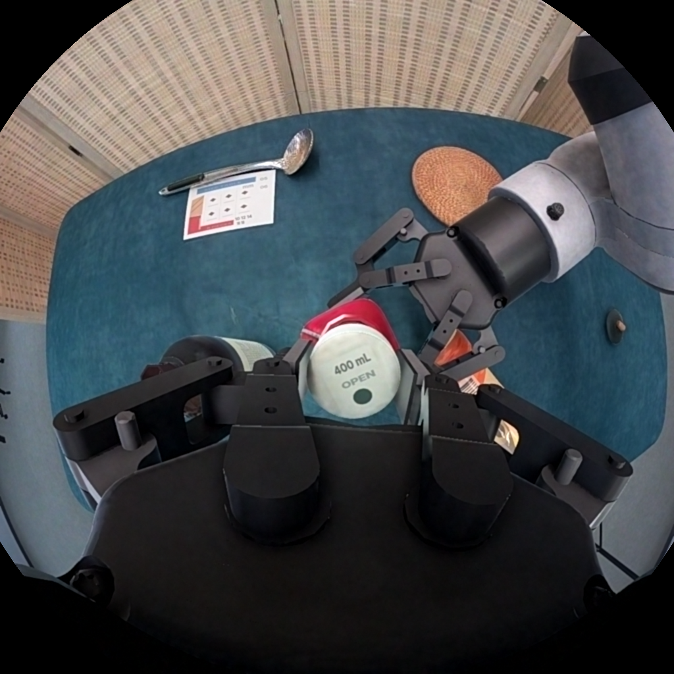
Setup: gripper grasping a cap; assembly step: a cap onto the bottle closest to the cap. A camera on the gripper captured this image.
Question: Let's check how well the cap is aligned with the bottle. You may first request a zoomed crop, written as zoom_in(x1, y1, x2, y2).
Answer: zoom_in(280, 280, 440, 440)
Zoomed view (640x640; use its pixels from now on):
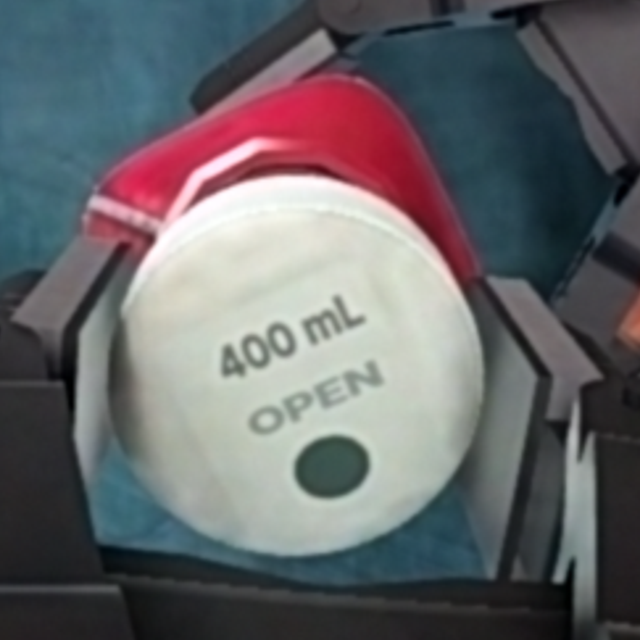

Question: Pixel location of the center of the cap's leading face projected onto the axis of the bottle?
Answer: (289, 271)

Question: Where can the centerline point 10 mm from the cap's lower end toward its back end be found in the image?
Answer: (294, 370)

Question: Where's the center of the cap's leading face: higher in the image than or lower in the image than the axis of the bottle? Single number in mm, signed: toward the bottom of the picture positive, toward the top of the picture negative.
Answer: 8.4

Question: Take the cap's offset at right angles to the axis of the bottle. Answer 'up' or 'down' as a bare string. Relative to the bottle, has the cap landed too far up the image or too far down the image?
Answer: down

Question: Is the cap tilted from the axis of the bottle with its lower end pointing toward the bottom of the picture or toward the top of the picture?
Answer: up

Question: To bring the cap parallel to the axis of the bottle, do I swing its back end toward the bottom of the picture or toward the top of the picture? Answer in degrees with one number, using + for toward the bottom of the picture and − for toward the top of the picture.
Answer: -16

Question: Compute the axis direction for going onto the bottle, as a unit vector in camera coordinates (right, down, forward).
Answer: [0.05, 0.06, 1.00]

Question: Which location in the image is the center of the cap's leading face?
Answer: (293, 341)

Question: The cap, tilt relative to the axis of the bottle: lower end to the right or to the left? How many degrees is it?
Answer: 0 degrees

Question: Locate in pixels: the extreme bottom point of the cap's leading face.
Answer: (292, 492)

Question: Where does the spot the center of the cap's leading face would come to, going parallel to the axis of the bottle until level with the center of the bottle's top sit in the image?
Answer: (292, 339)

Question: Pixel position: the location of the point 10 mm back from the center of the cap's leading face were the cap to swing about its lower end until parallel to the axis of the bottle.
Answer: (294, 346)

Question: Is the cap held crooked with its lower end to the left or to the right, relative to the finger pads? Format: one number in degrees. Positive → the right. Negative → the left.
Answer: 0

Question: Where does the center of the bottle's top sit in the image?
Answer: (289, 272)

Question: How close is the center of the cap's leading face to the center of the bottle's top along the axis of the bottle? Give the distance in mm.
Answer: Hard to tell from nearly end-on: roughly 0 to 14 mm. A look from the side would settle it.

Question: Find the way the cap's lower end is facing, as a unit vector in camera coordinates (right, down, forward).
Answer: [0.05, -0.22, 0.97]

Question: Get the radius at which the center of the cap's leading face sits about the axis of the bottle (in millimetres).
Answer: 8.5 mm
